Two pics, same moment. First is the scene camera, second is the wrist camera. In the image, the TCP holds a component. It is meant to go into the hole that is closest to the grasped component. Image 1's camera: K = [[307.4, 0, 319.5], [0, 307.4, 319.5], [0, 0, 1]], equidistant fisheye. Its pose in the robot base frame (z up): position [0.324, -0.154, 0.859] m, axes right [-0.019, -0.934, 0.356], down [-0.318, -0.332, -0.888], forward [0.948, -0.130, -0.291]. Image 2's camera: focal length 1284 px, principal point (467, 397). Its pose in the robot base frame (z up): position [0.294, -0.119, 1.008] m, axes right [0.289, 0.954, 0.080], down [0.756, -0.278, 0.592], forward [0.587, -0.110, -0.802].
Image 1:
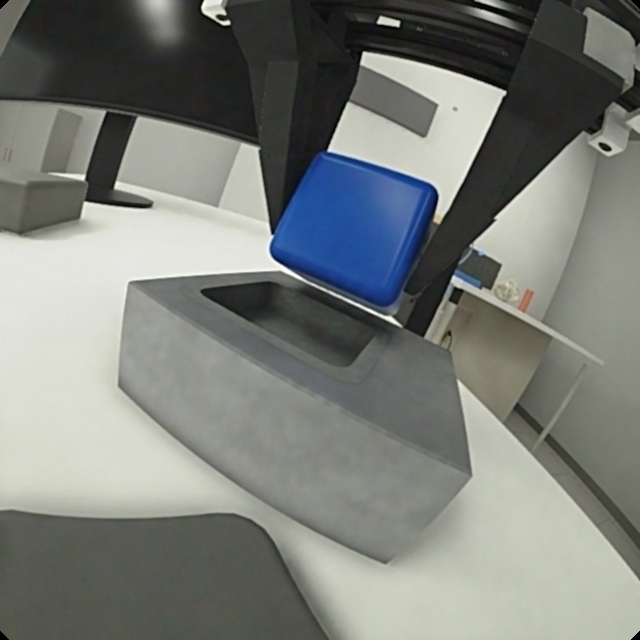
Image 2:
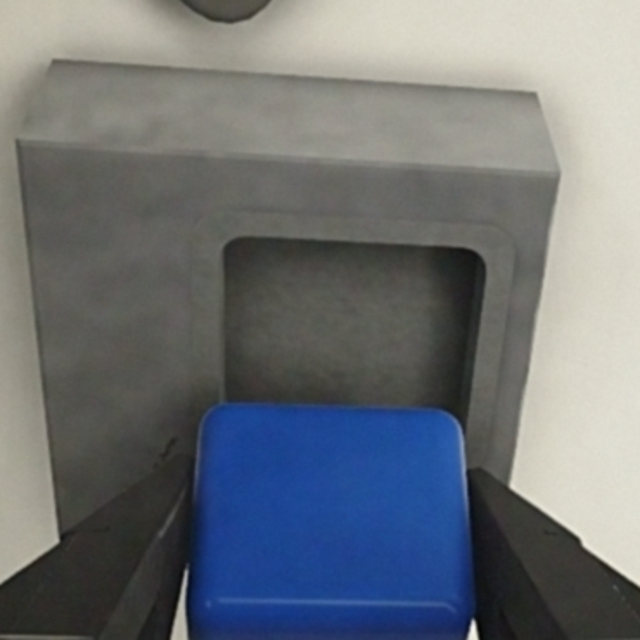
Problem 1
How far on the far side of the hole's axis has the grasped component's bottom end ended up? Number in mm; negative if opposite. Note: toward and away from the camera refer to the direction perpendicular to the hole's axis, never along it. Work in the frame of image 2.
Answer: 19.9
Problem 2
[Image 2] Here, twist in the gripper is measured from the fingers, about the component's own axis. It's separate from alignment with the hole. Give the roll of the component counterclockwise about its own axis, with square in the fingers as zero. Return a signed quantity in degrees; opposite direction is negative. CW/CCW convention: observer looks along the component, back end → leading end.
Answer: -0.7
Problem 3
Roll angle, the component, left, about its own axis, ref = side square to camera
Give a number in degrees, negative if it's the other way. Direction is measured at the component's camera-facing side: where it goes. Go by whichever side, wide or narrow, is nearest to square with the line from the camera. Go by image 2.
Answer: -2.5
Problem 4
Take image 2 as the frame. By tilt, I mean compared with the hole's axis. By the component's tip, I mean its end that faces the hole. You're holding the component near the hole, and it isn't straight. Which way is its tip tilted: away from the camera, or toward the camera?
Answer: toward
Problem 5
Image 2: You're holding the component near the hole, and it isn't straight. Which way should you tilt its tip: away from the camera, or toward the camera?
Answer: away
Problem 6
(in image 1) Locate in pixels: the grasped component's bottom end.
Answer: (335, 291)
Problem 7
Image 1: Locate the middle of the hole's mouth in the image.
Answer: (298, 313)
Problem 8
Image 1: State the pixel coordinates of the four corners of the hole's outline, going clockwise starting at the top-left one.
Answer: (192, 289), (273, 280), (379, 331), (344, 372)
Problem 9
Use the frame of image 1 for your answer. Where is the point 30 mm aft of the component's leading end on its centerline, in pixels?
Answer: (372, 212)
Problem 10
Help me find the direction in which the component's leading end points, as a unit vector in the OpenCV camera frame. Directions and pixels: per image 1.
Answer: [-0.42, 0.91, 0.05]
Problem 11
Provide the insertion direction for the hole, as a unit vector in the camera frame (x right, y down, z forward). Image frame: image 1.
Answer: [-0.36, 0.89, 0.29]
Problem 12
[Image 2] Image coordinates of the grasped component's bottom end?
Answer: (327, 471)
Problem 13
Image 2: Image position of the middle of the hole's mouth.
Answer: (348, 353)
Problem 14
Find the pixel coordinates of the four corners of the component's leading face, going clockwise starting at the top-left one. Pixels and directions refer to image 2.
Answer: (208, 394), (455, 402), (429, 535), (213, 532)
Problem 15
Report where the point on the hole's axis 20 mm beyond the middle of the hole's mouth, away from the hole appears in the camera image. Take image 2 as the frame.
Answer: (349, 428)
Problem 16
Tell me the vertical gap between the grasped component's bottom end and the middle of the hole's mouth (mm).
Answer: 5.9 mm
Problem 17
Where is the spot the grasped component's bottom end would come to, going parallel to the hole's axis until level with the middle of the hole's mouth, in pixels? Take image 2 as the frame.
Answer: (328, 449)
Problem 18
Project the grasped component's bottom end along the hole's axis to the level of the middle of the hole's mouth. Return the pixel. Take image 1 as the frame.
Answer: (329, 307)
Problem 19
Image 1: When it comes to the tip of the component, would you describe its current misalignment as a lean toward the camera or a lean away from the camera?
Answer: Toward
